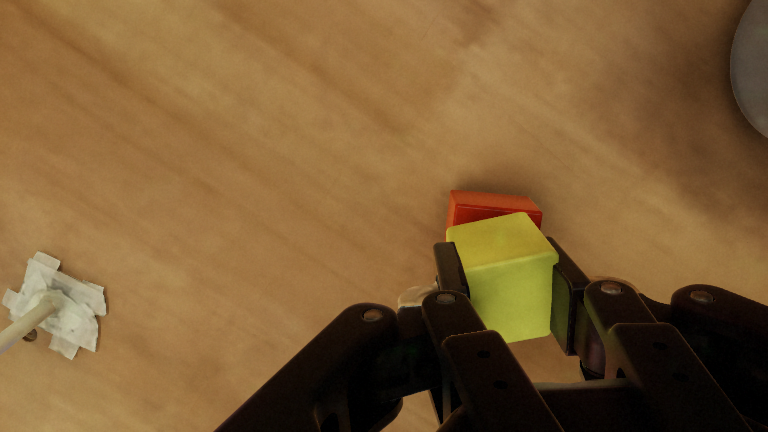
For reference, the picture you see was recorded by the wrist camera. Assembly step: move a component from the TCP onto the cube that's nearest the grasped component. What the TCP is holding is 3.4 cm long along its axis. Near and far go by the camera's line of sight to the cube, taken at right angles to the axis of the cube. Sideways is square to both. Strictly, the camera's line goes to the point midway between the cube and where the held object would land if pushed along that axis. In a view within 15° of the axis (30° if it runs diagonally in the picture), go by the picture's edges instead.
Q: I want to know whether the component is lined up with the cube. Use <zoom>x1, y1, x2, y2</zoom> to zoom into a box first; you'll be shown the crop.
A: <zoom>370, 130, 610, 370</zoom>
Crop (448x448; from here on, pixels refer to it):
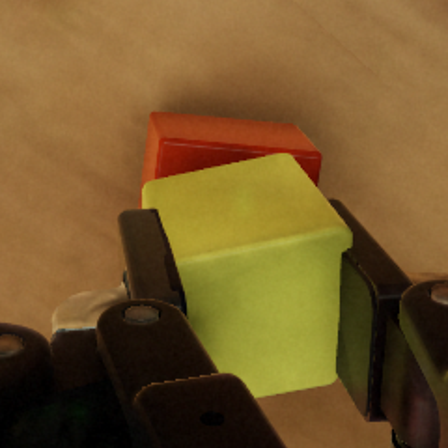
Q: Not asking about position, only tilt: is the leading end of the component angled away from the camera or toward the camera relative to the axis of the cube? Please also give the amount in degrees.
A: 8 deg toward
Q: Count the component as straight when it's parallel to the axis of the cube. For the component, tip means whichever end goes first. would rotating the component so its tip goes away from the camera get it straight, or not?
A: yes
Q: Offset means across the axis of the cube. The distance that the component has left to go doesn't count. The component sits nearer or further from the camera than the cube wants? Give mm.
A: Nearer, 3 mm.
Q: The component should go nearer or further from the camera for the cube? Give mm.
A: Further, 3 mm.
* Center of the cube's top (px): [230, 223]
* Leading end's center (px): [215, 233]
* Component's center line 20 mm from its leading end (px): [237, 282]
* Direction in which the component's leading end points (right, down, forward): [0.00, -0.35, 0.94]
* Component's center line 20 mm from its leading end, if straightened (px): [231, 270]
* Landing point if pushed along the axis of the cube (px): [208, 218]
